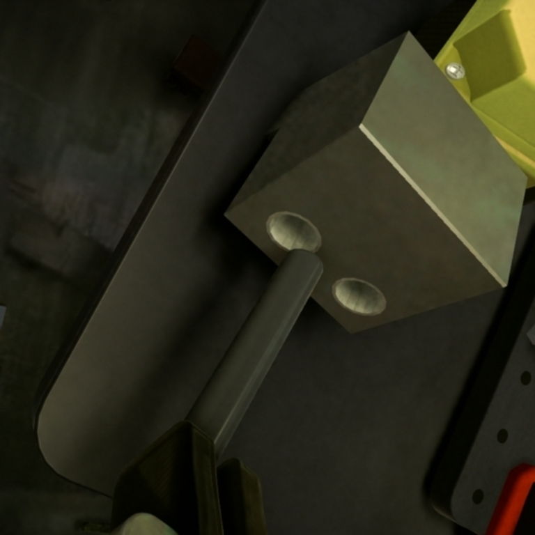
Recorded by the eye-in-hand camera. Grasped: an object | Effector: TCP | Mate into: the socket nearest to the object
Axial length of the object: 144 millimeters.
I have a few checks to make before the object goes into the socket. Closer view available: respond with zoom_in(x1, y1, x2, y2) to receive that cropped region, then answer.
zoom_in(210, 200, 390, 380)
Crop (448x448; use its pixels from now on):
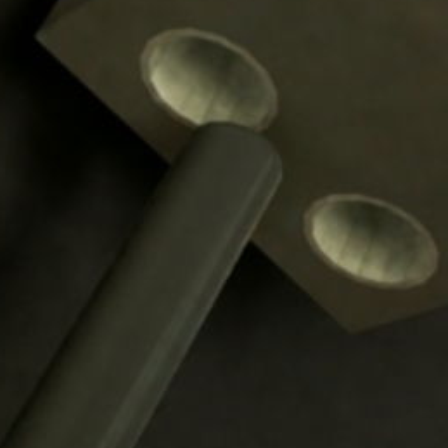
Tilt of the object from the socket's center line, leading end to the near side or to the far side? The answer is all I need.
near side
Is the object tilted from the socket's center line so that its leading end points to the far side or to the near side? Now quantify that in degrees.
near side, 5°
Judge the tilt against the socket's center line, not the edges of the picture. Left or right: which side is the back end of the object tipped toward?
Left
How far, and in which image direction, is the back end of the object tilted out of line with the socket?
3° to the left
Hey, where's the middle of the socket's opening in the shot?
x=208, y=84
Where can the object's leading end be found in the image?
x=242, y=147
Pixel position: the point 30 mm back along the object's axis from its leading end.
x=118, y=363
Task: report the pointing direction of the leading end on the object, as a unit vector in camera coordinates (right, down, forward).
[0.45, -0.72, 0.53]
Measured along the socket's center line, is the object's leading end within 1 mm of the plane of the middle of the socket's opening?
no
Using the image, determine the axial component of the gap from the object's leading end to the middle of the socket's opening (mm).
5.9 mm
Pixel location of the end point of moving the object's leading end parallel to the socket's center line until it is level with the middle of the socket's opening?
x=260, y=110
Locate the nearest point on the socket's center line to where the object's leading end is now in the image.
x=189, y=121
